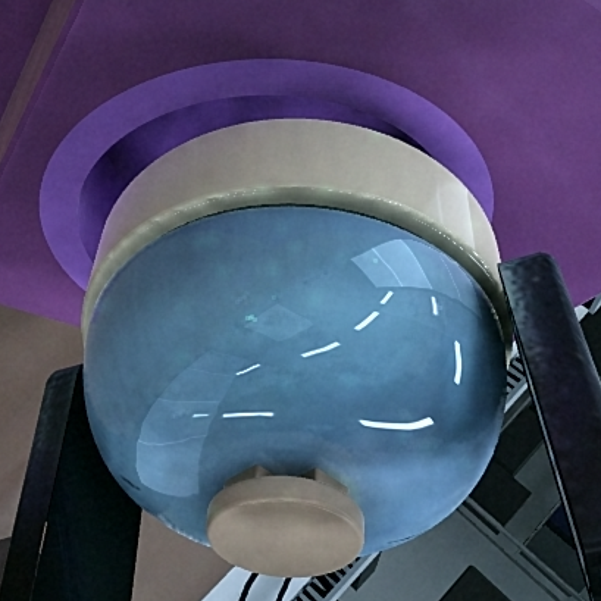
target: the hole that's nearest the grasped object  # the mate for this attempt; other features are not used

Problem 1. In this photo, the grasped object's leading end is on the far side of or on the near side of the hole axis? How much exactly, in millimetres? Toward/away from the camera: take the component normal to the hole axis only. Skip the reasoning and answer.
3 mm to the near side
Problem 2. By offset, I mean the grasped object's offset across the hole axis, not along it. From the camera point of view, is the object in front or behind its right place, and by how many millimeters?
In front, 3 mm
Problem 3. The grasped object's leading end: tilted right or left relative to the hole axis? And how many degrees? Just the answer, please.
3.2° right
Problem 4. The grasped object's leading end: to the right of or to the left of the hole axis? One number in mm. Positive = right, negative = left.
+5
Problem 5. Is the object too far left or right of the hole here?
right
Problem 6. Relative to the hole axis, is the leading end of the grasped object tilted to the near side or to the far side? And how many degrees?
12.7° to the far side
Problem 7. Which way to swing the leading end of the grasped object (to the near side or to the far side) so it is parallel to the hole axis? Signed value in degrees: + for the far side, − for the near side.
-12.7
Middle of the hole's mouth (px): (264, 237)
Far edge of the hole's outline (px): (268, 332)
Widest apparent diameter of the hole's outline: 377 px
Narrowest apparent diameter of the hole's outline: 236 px
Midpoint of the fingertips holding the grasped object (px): (282, 321)
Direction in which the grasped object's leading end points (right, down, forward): [0.08, -0.66, 0.75]
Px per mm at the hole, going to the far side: 3.4
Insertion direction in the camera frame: [0.01, -0.81, 0.59]
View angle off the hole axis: 52.0°
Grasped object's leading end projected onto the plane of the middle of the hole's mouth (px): (292, 227)
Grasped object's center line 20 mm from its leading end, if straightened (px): (297, 398)
